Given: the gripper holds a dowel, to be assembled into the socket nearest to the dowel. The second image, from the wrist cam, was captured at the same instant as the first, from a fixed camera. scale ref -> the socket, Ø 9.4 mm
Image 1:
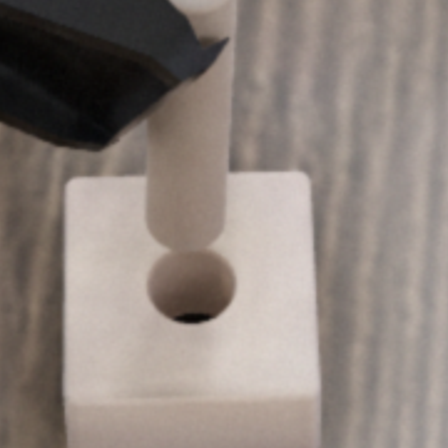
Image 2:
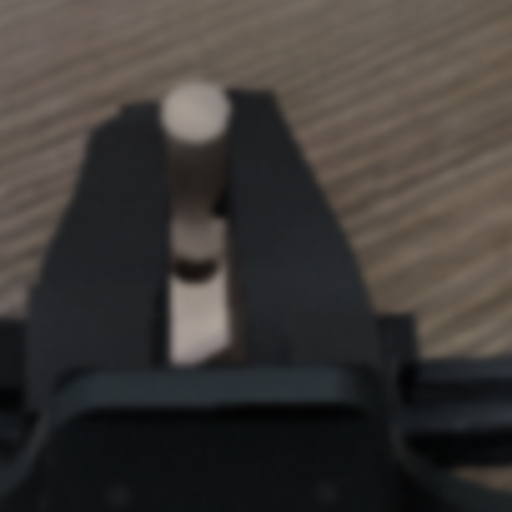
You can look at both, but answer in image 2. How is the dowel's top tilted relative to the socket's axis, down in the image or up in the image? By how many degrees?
3 deg up
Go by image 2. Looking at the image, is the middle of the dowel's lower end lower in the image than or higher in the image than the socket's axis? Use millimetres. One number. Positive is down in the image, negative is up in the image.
0.2
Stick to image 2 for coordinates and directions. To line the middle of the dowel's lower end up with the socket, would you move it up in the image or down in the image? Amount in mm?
0.2 mm up
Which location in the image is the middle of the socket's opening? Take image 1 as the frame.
(191, 283)
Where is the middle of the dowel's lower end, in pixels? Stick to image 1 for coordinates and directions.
(185, 218)
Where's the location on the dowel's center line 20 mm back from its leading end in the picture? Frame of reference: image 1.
(191, 124)
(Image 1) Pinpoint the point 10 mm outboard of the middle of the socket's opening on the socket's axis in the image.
(189, 237)
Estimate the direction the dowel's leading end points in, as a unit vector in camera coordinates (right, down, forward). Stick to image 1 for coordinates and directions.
[-0.08, 0.47, 0.88]
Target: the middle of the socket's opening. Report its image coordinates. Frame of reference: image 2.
(195, 257)
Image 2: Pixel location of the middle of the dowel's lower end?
(197, 236)
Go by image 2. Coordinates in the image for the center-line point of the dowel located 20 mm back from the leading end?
(196, 192)
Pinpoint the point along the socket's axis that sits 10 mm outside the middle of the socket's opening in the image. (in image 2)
(194, 242)
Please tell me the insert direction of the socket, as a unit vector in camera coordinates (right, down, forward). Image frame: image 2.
[0.03, 0.42, 0.91]
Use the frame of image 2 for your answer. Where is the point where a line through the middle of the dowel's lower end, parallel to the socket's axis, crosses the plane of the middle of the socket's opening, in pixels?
(197, 258)
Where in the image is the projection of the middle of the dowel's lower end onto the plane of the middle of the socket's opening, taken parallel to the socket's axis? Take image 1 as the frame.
(187, 285)
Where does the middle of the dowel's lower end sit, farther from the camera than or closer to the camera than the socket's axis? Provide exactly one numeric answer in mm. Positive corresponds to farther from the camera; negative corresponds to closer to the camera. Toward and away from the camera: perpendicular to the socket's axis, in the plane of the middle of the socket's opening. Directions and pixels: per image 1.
-0.2
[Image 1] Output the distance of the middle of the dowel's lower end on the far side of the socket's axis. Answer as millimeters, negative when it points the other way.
-0.2
